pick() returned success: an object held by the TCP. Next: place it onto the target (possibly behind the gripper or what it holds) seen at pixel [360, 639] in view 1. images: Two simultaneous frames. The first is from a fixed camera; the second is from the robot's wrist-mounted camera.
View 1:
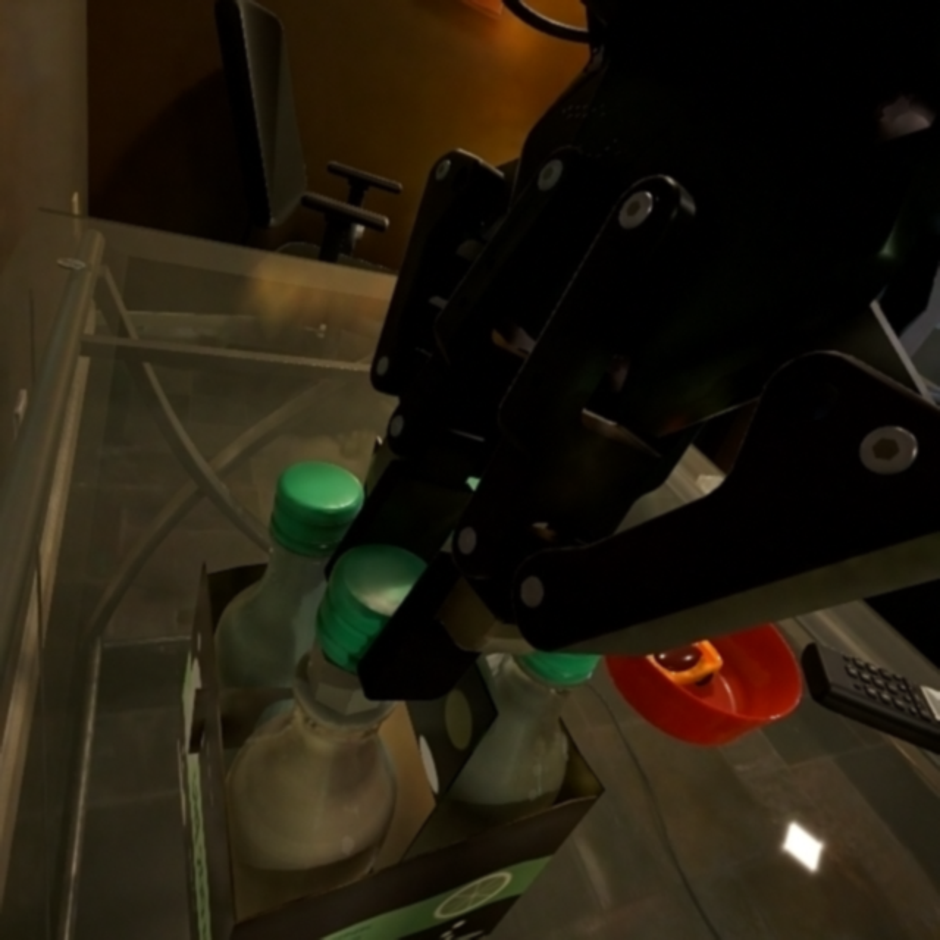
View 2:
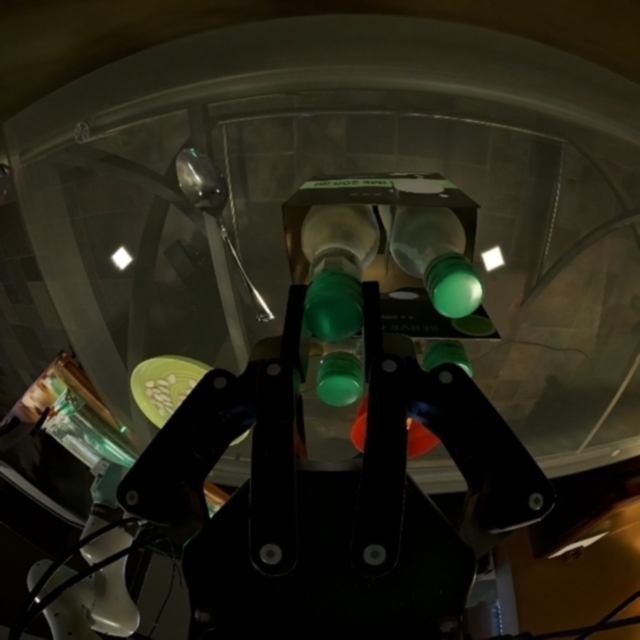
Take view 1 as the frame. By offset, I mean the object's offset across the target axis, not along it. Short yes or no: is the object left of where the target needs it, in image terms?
No
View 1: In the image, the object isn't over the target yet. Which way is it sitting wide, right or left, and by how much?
Right, 1.3 mm
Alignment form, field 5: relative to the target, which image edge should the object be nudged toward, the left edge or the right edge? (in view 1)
Left edge
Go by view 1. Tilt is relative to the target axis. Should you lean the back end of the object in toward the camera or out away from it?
toward
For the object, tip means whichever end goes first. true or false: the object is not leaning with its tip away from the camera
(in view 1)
true
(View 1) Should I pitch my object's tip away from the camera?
Yes.
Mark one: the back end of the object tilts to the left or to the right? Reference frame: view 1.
right
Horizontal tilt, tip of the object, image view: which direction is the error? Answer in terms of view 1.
Left
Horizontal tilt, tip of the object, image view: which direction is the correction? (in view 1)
Right
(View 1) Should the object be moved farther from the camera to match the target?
No
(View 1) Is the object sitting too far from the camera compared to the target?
Yes
